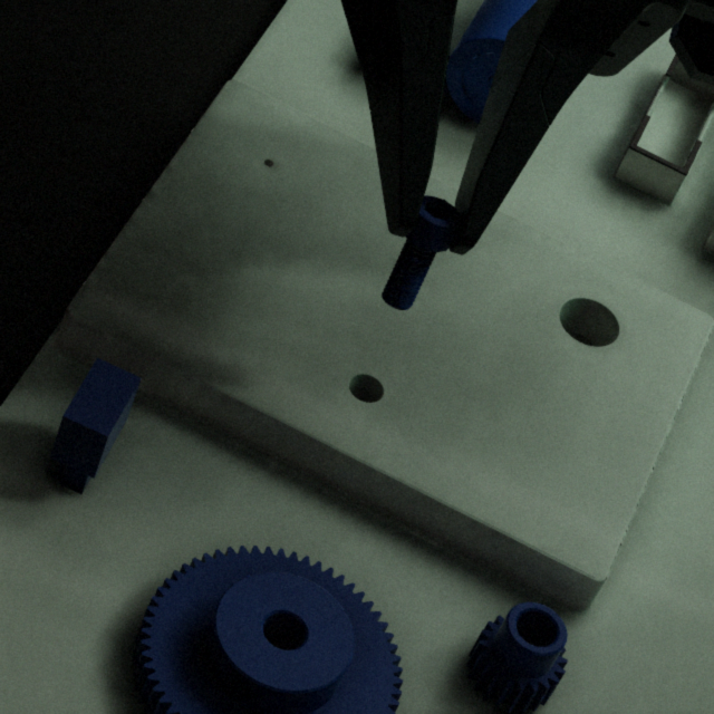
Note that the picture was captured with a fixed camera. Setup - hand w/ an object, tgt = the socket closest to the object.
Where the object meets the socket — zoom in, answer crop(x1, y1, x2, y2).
crop(280, 210, 600, 530)
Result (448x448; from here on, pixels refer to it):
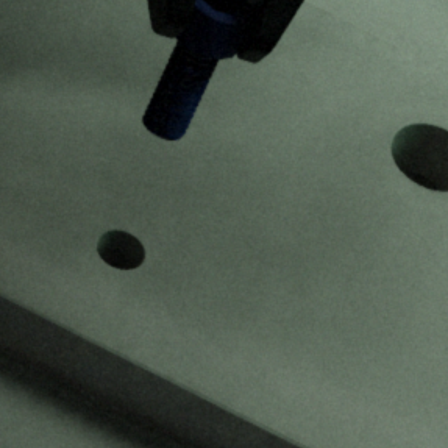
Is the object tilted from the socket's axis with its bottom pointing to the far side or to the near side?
near side
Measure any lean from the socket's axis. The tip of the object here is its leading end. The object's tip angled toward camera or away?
toward
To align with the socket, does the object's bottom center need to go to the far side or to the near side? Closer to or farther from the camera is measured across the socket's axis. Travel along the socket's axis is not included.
far side
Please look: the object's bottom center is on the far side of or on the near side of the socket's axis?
near side
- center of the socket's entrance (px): (120, 249)
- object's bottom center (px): (162, 127)
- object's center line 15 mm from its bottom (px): (193, 60)
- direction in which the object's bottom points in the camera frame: [-0.34, 0.76, 0.56]
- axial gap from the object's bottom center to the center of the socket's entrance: 35 mm
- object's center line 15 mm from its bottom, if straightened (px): (187, 70)
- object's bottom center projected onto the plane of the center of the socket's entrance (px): (107, 252)
